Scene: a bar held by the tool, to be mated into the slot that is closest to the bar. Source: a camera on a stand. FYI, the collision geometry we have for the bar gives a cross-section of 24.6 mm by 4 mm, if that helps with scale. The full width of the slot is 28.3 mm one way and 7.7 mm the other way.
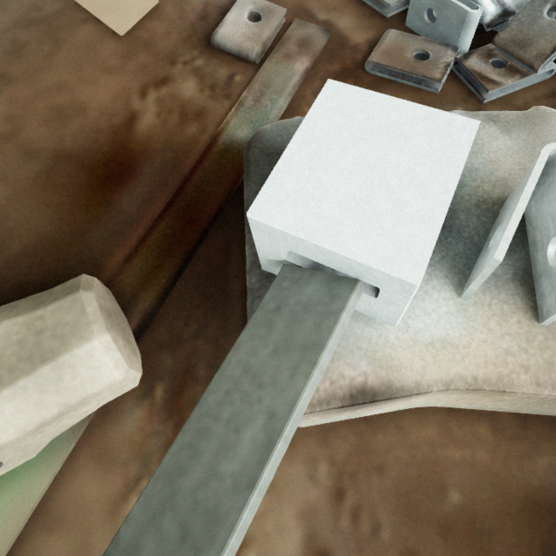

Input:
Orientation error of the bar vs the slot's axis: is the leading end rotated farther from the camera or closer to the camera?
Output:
farther

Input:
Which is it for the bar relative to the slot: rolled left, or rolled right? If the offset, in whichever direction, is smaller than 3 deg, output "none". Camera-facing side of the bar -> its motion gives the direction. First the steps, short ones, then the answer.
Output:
Across its leading end, its midline runs from x=286, y=266 to x=364, y=283
Matched to the slot, that would run from x=282, y=256 to x=365, y=294
So it's rolled about 24° left
=> left

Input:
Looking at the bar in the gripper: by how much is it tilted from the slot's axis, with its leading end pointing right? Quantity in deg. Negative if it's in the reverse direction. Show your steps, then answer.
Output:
Leading end at x=322, y=274
50 mm back along its center line: x=220, y=457
If it were straight, that would be at x=231, y=463
The difference has a component of 12.0 px left
At about 4.65 px/mm, that's 12.0 / 4.65 = 2.6 mm
Its back end leans asin(2.6 / 50) = 3° that way, so its leading end points right
=> 3
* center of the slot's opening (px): x=328, y=272
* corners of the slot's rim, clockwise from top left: x=280, y=246, x=380, y=288, x=377, y=299, x=282, y=258
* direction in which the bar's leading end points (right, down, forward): [0.49, -0.72, 0.49]

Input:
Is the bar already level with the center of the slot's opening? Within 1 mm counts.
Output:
yes
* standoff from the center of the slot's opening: 0.7 mm
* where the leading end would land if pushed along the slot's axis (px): x=323, y=272
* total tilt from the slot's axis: 7 deg
